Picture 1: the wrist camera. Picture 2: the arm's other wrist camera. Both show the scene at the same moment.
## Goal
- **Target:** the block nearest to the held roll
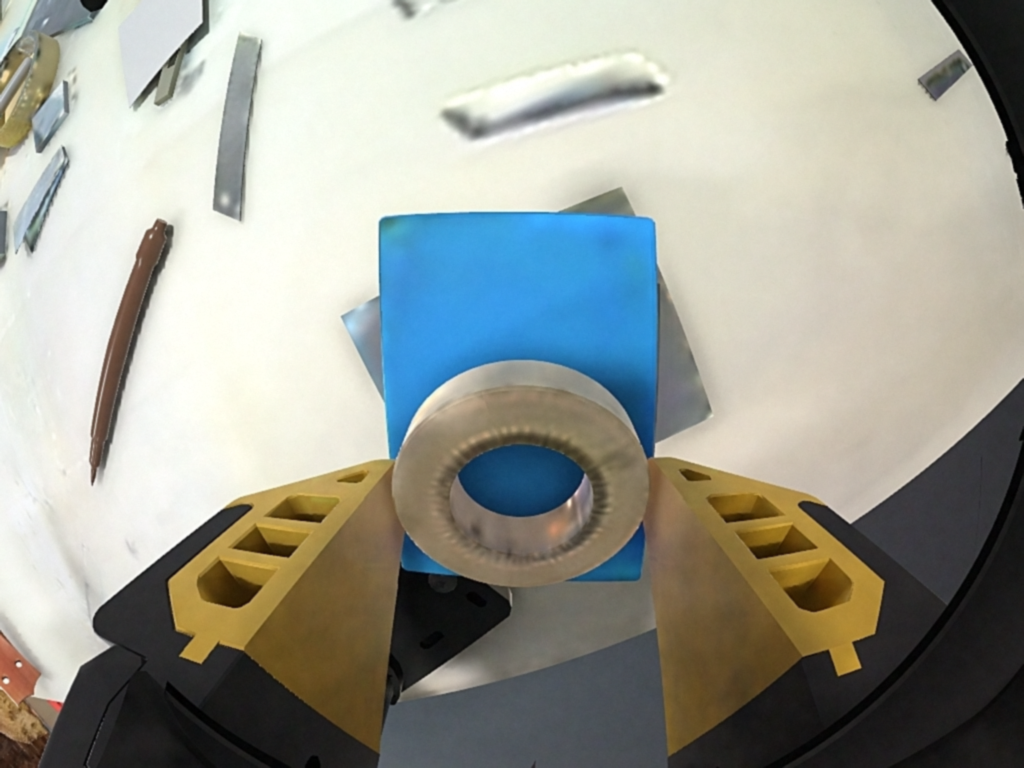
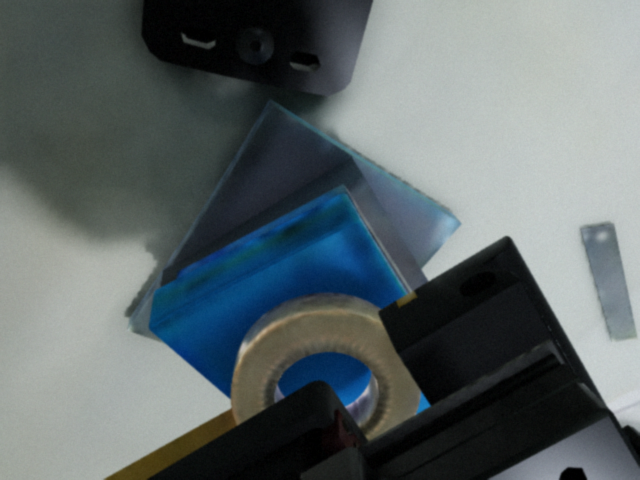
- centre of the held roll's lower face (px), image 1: [521, 468]
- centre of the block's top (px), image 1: [523, 420]
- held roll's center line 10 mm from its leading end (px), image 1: [521, 496]
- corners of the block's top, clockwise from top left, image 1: [377, 216], [663, 215], [641, 581], [403, 584]
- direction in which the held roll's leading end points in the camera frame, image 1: [0.01, -0.43, 0.91]
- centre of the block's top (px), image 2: [330, 369]
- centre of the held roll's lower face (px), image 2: [323, 372]
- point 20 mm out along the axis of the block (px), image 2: [344, 419]
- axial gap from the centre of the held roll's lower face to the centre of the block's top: 0.83 cm
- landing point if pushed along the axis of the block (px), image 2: [318, 352]
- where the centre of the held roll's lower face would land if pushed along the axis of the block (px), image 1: [520, 456]
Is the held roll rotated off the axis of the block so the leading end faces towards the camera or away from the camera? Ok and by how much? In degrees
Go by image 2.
13.4° away
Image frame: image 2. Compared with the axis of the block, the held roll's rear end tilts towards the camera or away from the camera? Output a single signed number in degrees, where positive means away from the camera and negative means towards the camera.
-13.4
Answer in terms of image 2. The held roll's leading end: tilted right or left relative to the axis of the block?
right
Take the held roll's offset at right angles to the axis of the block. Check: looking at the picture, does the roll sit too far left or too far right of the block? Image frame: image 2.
Too far left
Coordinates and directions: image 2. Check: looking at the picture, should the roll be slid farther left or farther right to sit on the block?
Farther right
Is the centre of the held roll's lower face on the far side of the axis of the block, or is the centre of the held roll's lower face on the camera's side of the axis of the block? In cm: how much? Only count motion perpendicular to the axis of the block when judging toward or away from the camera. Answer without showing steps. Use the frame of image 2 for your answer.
0.89 cm to the camera's side
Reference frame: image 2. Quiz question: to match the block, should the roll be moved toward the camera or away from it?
Away from it
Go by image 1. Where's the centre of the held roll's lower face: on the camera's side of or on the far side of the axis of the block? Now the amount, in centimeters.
0.91 cm to the far side
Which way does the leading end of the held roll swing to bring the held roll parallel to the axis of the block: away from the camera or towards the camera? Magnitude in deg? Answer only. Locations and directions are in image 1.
13.9° away
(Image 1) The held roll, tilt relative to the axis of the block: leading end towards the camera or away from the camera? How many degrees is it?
13.9° towards
